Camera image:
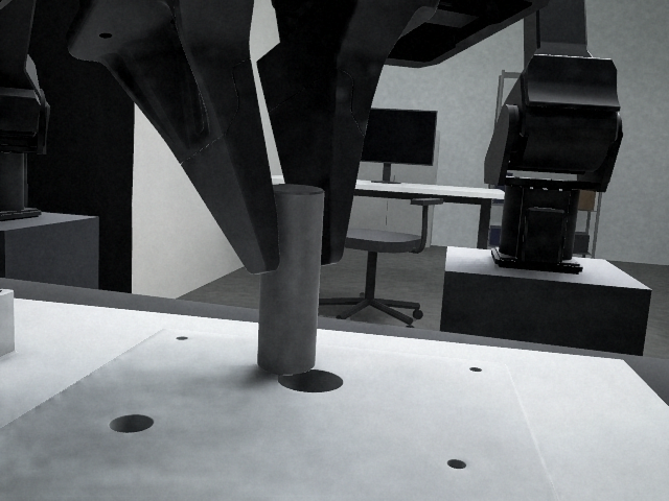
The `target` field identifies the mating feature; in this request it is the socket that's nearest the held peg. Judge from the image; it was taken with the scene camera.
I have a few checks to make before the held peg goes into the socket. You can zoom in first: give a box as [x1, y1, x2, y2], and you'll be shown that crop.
[110, 150, 420, 460]
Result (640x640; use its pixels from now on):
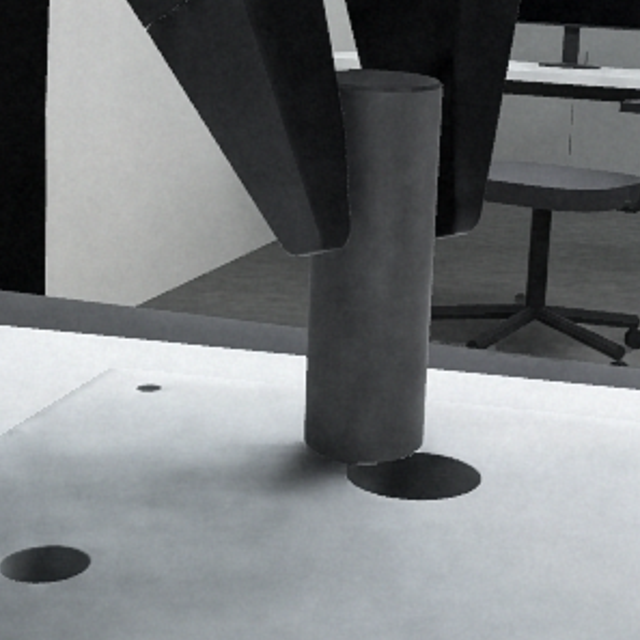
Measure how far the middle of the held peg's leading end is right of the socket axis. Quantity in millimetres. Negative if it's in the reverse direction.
-6.8
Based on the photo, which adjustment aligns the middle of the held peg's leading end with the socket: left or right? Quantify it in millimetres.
6.8 mm right
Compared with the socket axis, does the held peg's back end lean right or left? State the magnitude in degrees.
0.4° left
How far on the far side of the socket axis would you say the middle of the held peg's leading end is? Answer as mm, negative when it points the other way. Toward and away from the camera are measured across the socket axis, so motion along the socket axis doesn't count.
8.0
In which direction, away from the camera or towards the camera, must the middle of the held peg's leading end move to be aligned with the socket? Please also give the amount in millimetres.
8.0 mm towards
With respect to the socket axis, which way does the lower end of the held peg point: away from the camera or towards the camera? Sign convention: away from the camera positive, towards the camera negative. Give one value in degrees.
5.1
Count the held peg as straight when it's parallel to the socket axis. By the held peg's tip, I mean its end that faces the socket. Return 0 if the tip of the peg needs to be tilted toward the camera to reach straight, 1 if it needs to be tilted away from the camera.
0
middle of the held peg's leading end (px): (363, 440)
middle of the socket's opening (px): (413, 474)
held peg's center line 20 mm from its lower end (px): (369, 299)
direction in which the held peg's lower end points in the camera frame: [-0.06, 0.97, 0.23]
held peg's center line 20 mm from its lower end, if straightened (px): (371, 295)
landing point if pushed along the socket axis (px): (363, 450)
